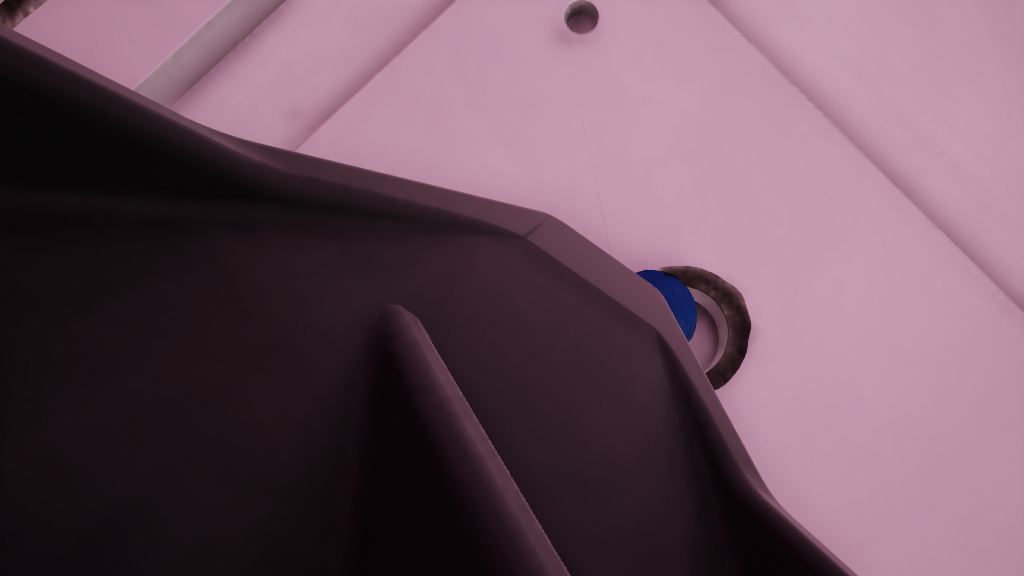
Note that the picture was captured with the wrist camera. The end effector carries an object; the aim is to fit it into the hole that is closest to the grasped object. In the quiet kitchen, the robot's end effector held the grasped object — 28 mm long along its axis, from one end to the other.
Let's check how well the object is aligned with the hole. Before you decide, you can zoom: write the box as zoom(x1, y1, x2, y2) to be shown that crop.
zoom(500, 160, 770, 430)
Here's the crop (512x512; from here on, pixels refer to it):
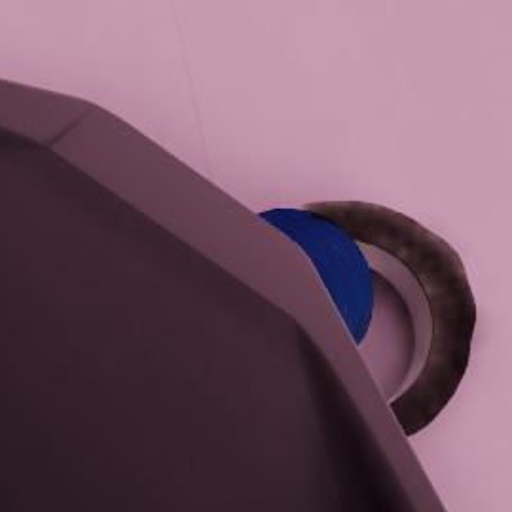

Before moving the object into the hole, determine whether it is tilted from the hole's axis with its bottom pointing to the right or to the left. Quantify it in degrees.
Hard to tell from this view: probably between 7 degrees right and 35 degrees right. A closer look or another angle would help.

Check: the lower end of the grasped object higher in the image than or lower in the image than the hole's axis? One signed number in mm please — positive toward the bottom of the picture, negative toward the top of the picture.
-1.5

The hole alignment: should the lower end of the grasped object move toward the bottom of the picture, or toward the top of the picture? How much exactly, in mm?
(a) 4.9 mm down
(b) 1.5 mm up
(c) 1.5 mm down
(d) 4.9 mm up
c

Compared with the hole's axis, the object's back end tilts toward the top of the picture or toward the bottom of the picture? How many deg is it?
Unclear from this view: somewhere between 12 degrees up and 16 degrees down. I'd look again from closer, or from another side.

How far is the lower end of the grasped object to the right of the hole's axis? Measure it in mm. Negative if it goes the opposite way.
-2.7

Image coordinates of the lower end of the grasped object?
(293, 291)

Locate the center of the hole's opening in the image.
(344, 326)

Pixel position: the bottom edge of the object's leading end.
(301, 375)

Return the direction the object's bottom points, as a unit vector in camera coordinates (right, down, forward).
[0.46, -0.12, 0.88]

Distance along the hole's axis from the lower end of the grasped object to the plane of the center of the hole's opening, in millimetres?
Unclear from nearly end-on: probably 1 to 13 mm. A look from the side would help.

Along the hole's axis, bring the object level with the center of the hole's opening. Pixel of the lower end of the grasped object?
(290, 297)
